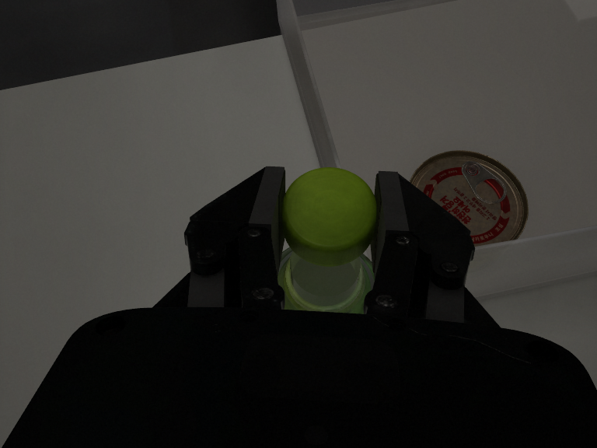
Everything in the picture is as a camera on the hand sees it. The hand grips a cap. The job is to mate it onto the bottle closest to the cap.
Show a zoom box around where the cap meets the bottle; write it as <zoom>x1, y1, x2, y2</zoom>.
<zoom>230, 150, 420, 340</zoom>
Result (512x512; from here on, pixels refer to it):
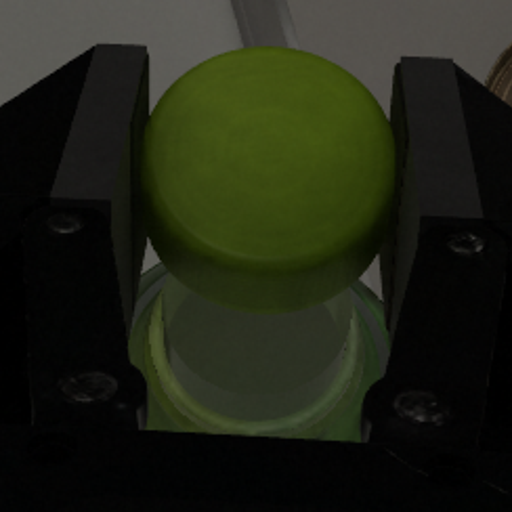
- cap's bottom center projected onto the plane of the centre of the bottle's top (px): [259, 280]
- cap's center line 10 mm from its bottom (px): [267, 160]
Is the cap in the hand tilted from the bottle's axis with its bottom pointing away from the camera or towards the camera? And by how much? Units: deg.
away, 1 degree
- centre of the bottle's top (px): [256, 304]
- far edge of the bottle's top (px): [263, 218]
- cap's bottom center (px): [265, 198]
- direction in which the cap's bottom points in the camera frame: [0.03, 0.43, 0.90]
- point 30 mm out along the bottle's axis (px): [264, 206]
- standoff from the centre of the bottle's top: 25 mm
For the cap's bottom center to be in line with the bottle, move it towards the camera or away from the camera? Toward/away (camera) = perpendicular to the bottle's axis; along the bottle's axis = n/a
towards
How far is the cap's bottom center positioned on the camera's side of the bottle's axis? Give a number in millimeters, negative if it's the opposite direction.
-4
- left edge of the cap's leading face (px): [141, 189]
